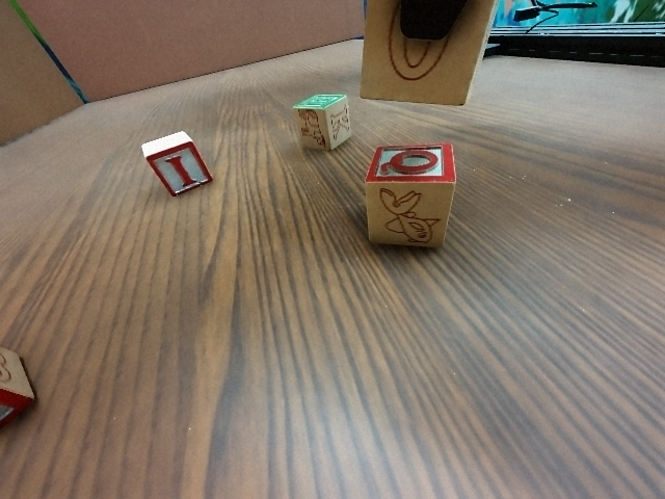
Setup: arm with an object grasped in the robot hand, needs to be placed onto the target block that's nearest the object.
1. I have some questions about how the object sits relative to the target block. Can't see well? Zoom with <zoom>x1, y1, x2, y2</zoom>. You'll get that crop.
<zoom>310, 30, 550, 270</zoom>
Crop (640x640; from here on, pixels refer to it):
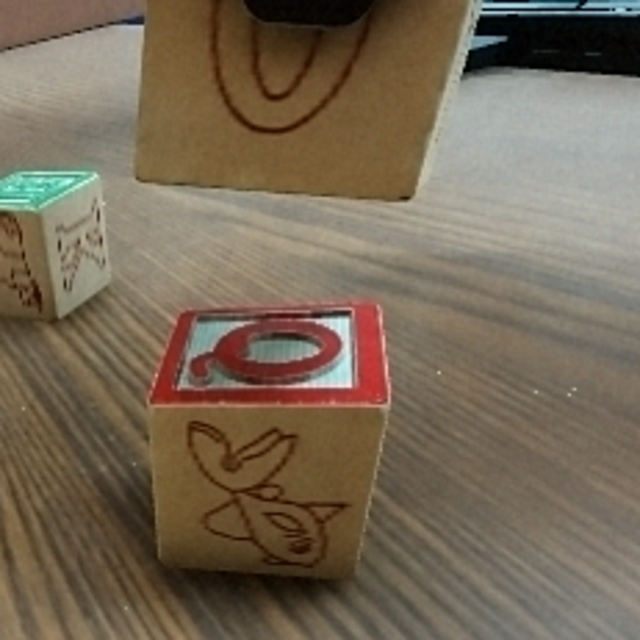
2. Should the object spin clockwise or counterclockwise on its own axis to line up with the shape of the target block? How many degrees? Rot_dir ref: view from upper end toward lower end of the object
counterclockwise, 11°
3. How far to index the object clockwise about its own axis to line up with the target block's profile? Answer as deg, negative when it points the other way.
-11
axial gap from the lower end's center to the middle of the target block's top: 20.0 mm
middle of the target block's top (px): (269, 348)
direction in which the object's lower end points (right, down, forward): [-0.03, 0.81, 0.58]
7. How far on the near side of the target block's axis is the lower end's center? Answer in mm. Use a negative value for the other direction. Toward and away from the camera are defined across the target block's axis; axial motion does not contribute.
-2.4
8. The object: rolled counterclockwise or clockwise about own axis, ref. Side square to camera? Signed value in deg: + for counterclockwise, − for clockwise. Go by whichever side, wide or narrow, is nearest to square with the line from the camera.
-11
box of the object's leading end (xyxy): [128, 169, 428, 203]
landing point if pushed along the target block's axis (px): (277, 340)
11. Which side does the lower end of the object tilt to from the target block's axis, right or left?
left
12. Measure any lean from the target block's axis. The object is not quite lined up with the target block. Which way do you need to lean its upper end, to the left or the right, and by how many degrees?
To the left, 8°
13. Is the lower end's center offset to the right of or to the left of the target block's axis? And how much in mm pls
right, 1.1 mm
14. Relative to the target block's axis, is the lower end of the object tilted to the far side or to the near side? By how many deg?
near side, 11°
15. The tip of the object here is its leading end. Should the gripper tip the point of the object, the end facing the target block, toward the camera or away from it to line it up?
Away from it
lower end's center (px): (288, 182)
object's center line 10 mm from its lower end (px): (308, 80)
